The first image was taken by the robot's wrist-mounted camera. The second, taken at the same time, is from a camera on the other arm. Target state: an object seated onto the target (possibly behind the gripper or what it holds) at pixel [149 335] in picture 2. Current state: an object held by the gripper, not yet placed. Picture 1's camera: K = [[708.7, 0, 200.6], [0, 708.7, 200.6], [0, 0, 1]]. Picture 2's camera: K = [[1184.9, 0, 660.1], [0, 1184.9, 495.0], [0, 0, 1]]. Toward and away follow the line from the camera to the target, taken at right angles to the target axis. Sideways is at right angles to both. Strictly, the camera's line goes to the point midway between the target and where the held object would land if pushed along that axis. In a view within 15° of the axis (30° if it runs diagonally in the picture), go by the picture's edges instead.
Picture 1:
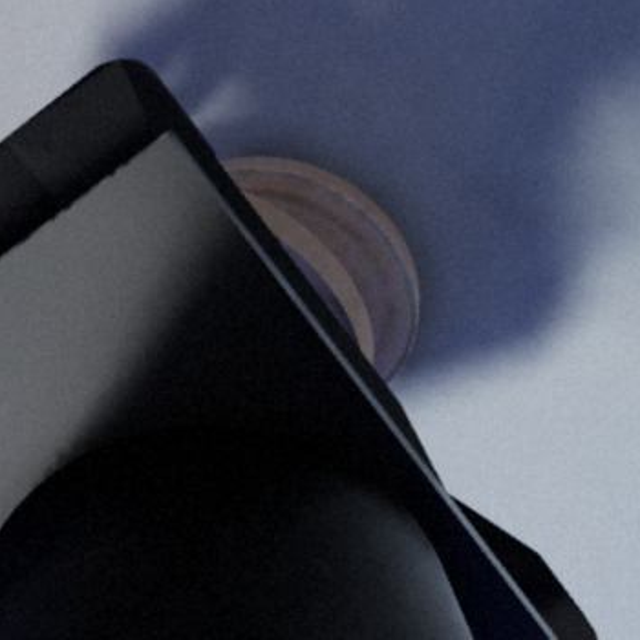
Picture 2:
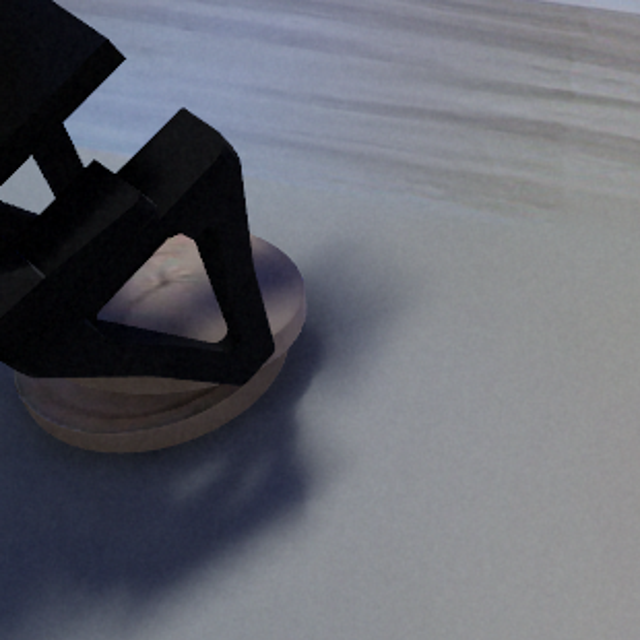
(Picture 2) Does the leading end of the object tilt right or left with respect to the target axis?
Left

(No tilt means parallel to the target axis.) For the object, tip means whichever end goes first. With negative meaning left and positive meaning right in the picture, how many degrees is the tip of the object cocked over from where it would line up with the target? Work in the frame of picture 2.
-13°
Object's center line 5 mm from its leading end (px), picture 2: (163, 299)

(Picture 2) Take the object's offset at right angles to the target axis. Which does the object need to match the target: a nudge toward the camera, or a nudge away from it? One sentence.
It needs a nudge away from the camera.

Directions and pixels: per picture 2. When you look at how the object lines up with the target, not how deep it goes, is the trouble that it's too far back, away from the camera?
No
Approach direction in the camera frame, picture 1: [0.30, -0.41, 0.86]
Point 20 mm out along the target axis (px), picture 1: (246, 348)
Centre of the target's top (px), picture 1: (264, 304)

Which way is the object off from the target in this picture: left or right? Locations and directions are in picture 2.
right

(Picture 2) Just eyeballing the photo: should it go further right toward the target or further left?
It should go further left.
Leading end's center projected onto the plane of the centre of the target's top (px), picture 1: (233, 290)
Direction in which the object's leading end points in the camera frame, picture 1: [0.46, -0.51, 0.73]
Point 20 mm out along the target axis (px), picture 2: (124, 284)
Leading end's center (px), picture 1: (223, 310)
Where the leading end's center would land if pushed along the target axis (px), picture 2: (177, 338)

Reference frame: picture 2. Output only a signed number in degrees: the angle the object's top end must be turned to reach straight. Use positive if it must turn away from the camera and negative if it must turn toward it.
-4
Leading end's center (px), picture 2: (165, 313)
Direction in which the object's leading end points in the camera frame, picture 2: [-0.13, 0.74, 0.66]
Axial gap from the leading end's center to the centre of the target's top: 10 mm
